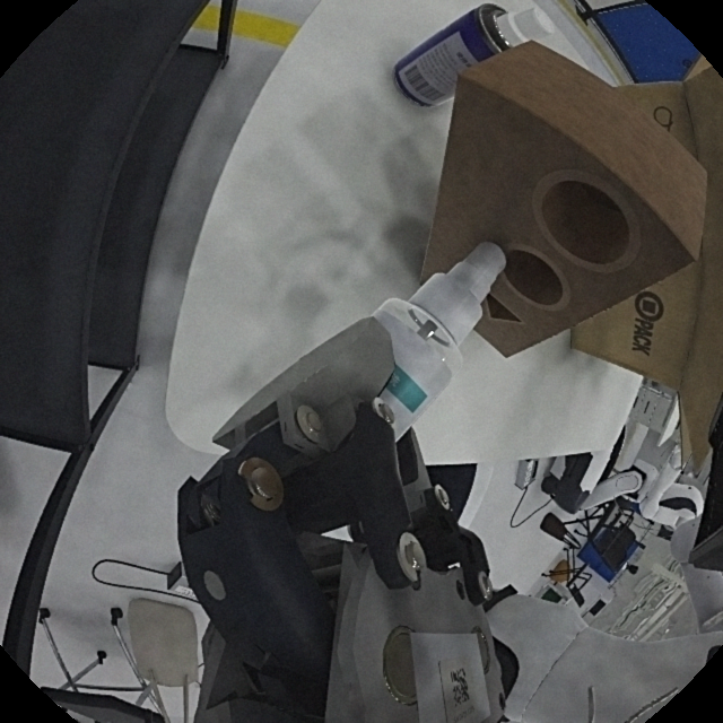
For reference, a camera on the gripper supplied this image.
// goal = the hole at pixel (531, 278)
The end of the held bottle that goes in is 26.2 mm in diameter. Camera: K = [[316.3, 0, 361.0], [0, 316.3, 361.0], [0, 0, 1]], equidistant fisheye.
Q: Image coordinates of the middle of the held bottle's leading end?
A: [493, 253]
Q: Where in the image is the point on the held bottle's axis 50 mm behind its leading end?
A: [421, 336]
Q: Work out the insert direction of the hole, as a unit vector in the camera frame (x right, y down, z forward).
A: [0.67, -0.74, 0.05]
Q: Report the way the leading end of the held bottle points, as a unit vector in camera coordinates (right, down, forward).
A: [0.68, -0.74, 0.05]
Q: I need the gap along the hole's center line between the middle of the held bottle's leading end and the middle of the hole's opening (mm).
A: 2.3 mm
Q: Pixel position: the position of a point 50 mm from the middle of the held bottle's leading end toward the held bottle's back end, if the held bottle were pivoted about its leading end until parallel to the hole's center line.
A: [423, 337]
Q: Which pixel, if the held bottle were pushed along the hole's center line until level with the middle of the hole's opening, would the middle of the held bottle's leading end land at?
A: [496, 250]
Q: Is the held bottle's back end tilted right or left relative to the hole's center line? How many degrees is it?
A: left, 1°
